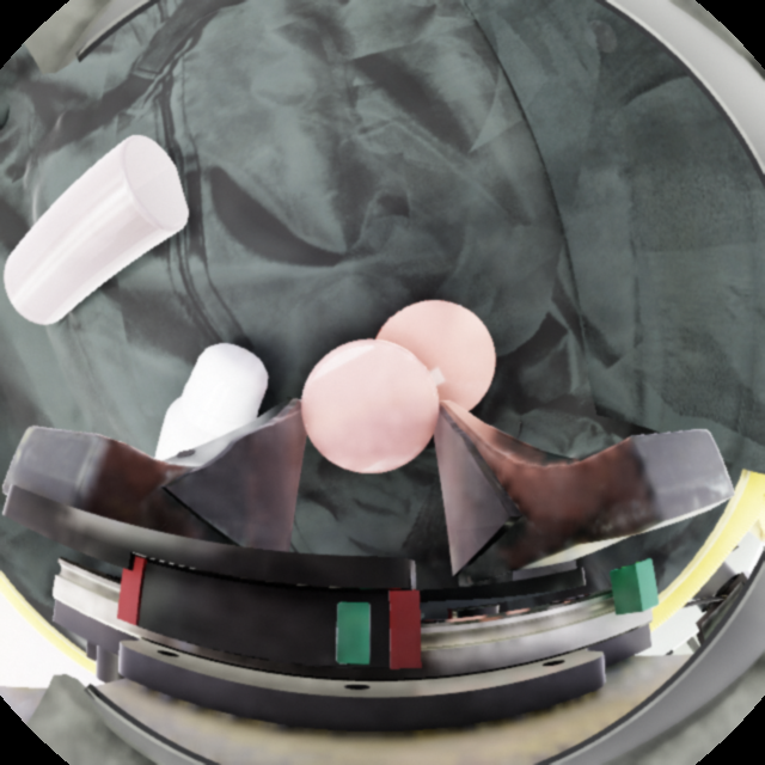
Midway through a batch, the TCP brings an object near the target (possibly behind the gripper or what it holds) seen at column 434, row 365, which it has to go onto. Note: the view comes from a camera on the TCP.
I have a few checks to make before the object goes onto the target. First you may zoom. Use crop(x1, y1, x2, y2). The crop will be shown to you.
crop(160, 250, 530, 620)
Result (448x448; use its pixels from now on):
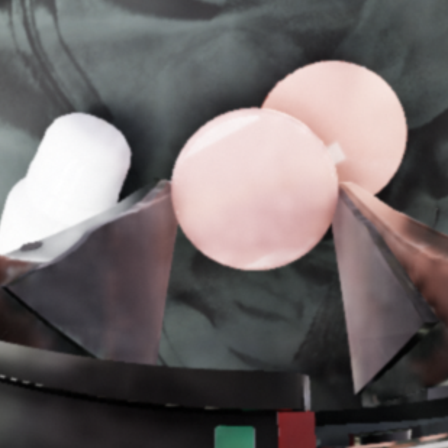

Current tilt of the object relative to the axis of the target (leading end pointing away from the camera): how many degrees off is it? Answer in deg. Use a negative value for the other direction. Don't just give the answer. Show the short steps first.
If it were straight, the object would be seen about 22° from end-on
It's seen about 16° from end-on
Its tail end leans 22 - 16 = 6° nearer to the camera, so its leading end points further from the camera
Answer: 6

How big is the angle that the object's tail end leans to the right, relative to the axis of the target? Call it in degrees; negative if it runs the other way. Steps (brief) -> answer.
Leading end at (254, 188)
10 mm back along its center line: (254, 197)
If it were straight, that would be at (254, 200)
The difference has a component of 1.1 px to the right
At about 3.03 px/mm, that's 1.1 / 3.03 = 0.4 mm
Its tail end leans asin(0.4 / 10) = 2° that way, so its leading end points to the left
Answer: 2

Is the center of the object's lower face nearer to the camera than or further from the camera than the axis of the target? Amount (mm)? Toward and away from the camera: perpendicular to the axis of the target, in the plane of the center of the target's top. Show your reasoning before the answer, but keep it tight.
Leading end at (254, 188), target at (333, 139)
Gap along the axis ≈ 7.9 mm
Pushed straight on, it lands at (254, 180)
Its miss has a component of 18.9 px further from the camera
Scale that way ≈ 2.6 px/mm
Offset = 18.9 / 2.6 = 7.3 mm
Answer: 7.3 mm further
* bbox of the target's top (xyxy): [253, 60, 406, 211]
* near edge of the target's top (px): (313, 63)
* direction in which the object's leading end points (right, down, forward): [-0.04, -0.20, 0.98]
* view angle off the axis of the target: 18°
